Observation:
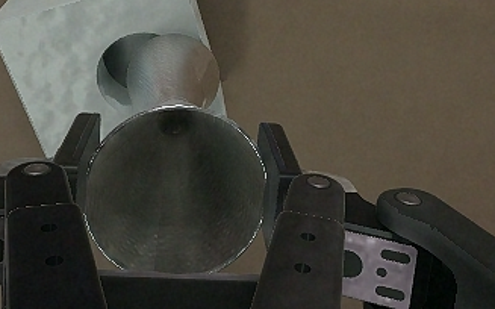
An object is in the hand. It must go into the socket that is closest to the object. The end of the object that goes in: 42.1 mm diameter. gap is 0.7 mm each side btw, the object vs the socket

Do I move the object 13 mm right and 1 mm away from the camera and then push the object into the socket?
Not yet. That move goes the wrong way. Swing the object's tail end 12° away from the camera, pivoting on its leading end. Shift the object 13 mm left and 1 mm away from the camera. Then push it straight in.
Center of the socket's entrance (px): (144, 76)
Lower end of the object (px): (173, 78)
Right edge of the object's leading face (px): (219, 80)
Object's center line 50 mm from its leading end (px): (174, 113)
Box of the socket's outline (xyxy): [96, 32, 191, 117]
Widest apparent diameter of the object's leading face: 93 px
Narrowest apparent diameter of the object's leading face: 90 px
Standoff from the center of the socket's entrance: 5 mm
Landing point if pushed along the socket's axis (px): (173, 74)
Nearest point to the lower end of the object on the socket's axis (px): (143, 80)
